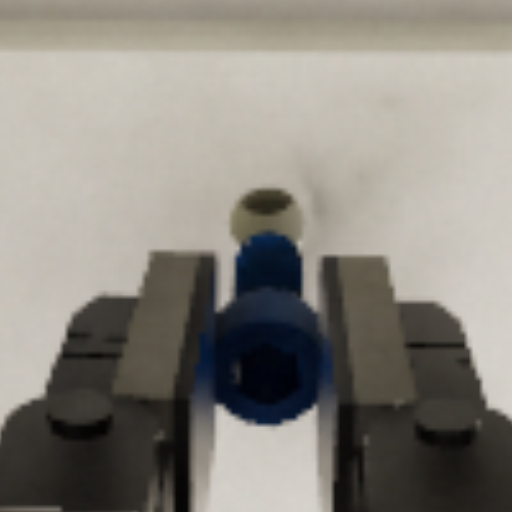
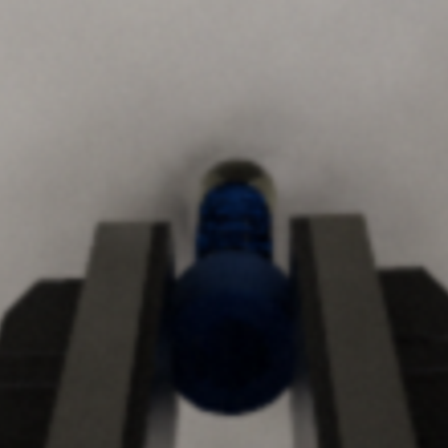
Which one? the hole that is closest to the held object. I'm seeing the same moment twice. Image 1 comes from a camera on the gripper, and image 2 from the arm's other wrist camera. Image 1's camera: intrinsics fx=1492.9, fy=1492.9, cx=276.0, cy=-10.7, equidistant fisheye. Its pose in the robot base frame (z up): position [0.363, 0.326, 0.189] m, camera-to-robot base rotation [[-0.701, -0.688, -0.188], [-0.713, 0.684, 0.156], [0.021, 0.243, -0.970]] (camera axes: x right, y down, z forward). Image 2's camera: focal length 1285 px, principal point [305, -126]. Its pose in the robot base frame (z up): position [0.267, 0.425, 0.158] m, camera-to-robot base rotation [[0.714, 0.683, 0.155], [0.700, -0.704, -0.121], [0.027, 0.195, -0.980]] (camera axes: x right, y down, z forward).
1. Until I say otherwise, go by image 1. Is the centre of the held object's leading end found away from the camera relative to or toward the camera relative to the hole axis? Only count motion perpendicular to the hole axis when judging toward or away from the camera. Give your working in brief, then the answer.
Image 1: leading end at [268, 260], hole at [267, 223]
Image 2: leading end at [234, 214], hole at [236, 197]
Let g be the gap along the axis, d the offset away from image 1's camera, and s the offset to the right in image 1
s ≈ 0.0 mm
In image 1 it looks 4.5 mm out along the axis: 0.39 g + 0.92 d = 4.5
In image 2 it looks 1.8 mm out along the axis: 0.43 g - 0.9 d + 0.1 s = 1.8
Solving: g = 7.6 mm, d = 1.7 mm
Answer: away
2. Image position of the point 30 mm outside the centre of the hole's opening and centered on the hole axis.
[271, 335]
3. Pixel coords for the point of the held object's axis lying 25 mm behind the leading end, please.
[267, 362]
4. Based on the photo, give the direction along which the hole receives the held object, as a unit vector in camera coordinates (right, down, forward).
[-0.02, -0.24, 0.97]
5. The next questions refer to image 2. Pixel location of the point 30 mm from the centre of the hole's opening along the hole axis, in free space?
[228, 339]
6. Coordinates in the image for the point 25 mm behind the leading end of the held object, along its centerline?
[232, 337]
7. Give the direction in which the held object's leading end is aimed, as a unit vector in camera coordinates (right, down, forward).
[-0.05, -0.19, 0.98]
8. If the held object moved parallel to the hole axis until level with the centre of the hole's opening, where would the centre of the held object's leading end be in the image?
[236, 183]
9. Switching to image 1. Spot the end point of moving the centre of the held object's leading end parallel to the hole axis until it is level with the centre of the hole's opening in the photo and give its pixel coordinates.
[267, 235]
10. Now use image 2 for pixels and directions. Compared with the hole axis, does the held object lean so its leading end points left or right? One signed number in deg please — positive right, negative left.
-1
